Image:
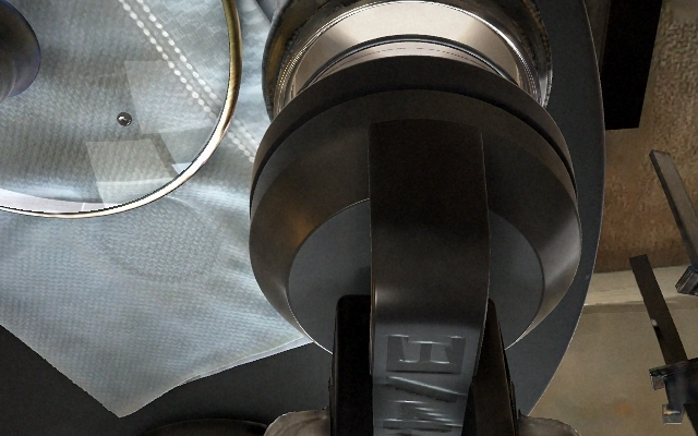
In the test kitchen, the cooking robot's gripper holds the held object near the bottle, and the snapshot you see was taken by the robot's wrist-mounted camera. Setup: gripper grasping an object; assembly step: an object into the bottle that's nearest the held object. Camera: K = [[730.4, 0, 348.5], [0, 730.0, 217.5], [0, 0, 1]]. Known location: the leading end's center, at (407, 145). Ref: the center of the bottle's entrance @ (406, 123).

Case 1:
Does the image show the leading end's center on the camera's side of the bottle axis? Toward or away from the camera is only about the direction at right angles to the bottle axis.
no

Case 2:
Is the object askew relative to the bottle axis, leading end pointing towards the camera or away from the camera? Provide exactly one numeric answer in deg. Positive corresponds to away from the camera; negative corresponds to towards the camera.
-1

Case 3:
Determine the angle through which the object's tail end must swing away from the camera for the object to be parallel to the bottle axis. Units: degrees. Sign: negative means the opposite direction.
-1
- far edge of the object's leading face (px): (409, 235)
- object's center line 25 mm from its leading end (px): (410, 204)
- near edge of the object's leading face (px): (404, 31)
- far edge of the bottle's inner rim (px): (408, 219)
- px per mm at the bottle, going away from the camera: 3.1
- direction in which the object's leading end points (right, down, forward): [0.04, -0.66, 0.75]
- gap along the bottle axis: 6 mm
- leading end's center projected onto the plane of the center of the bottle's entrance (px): (407, 132)
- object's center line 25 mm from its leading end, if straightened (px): (409, 202)
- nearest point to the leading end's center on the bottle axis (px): (406, 135)
